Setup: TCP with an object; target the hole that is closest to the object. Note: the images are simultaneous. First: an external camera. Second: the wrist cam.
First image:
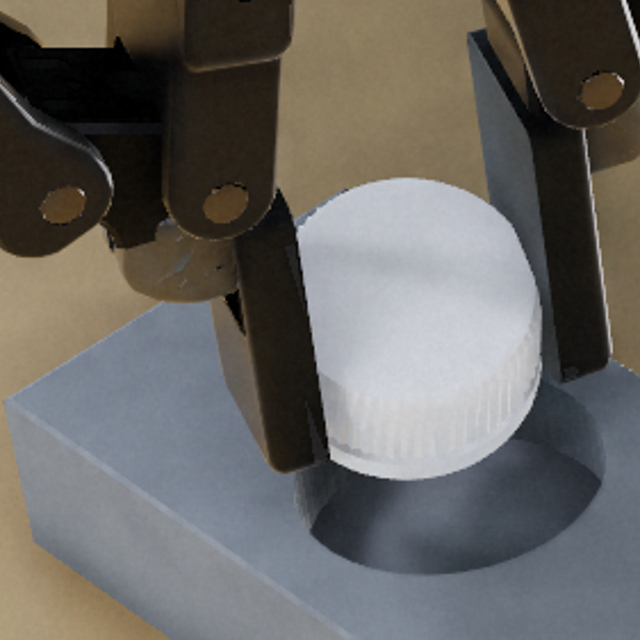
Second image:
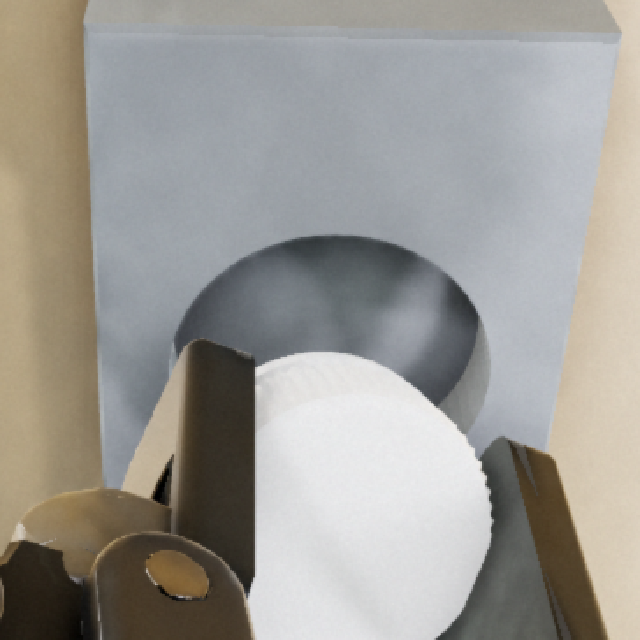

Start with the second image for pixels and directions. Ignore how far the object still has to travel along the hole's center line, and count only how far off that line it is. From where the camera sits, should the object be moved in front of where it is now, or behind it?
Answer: in front
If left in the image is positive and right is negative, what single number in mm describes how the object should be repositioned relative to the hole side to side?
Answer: -2.4 mm
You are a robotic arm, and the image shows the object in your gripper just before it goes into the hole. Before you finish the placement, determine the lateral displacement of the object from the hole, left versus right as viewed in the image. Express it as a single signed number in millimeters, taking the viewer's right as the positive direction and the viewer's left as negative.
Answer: -2.4 mm
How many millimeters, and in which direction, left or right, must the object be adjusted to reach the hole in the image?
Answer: 2.4 mm, right
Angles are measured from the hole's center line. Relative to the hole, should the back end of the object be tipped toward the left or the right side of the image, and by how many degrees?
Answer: Toward the left side, 11 degrees
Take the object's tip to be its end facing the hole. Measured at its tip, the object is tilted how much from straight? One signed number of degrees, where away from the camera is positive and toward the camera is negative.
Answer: +22°
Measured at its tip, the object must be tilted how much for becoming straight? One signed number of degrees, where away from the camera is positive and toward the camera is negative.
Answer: -22°
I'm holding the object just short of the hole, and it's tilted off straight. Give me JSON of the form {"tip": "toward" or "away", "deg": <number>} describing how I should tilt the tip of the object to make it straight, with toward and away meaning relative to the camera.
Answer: {"tip": "toward", "deg": 22}
